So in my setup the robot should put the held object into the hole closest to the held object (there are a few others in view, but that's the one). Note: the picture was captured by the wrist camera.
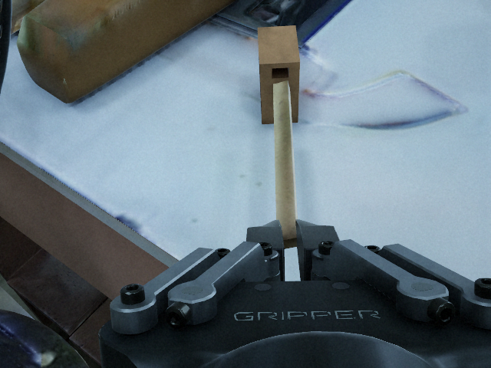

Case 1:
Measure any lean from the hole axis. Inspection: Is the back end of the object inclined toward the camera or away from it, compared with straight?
The back end is inclined 5.3° toward the camera.
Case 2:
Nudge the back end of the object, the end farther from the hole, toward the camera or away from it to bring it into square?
Away from it
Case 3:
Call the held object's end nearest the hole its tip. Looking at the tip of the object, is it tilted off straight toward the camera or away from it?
Away
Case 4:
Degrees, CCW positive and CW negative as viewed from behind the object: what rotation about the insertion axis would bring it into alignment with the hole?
-14.5°
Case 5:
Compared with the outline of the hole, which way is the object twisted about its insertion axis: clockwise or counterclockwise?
It's twisted counterclockwise.
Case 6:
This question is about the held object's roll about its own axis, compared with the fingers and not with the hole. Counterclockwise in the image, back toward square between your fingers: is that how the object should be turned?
No
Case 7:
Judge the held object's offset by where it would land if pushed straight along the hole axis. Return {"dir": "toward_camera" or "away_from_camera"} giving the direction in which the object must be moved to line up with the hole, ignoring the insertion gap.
{"dir": "away_from_camera"}
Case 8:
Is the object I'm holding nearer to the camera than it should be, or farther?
It's nearer than it should be.
